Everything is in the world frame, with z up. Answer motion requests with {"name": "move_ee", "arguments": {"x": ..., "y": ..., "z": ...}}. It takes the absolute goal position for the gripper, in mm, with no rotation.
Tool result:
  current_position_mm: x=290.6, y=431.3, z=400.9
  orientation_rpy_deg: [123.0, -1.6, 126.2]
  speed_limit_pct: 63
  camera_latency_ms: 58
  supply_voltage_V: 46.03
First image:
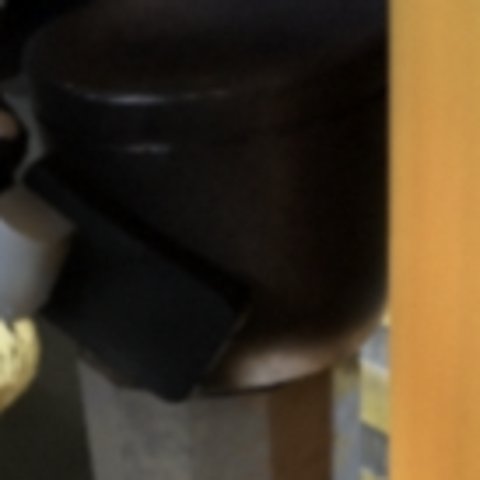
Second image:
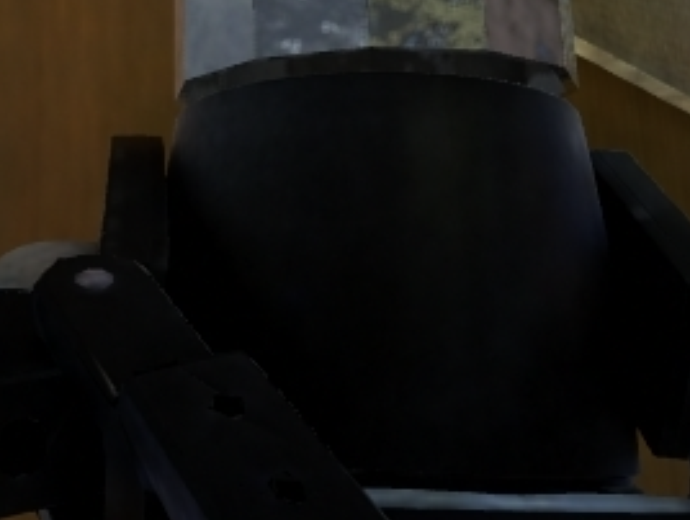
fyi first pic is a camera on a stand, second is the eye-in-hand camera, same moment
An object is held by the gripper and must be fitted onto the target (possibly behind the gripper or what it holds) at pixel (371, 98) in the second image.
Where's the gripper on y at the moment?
431.3 mm
